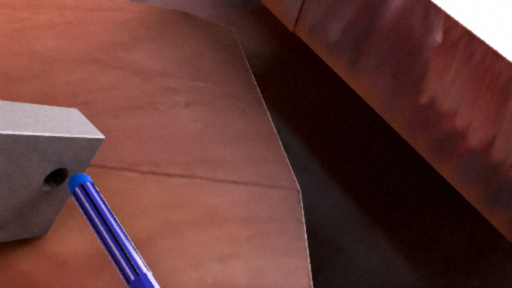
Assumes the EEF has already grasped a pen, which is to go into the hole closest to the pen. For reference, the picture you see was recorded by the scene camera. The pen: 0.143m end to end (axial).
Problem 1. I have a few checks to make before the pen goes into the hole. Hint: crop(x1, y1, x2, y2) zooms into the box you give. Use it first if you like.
crop(20, 128, 180, 288)
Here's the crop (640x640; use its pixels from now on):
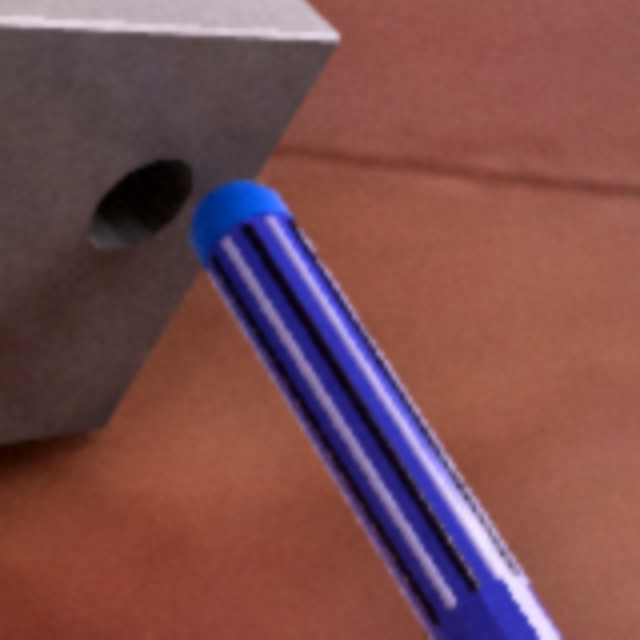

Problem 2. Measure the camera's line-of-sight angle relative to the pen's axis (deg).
53.5°

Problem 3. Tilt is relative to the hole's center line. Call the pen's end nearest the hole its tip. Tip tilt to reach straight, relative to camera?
5.2° toward the camera.

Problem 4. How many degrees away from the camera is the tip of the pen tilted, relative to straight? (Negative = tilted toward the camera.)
5.2°

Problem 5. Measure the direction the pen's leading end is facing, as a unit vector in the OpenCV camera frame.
[-0.59, -0.65, 0.48]

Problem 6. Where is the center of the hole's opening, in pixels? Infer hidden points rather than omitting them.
(142, 204)

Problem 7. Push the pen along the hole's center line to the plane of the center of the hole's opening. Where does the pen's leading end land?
(197, 176)

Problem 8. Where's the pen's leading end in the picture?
(226, 206)

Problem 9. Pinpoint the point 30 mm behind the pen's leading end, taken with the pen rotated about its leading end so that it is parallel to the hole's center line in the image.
(496, 495)
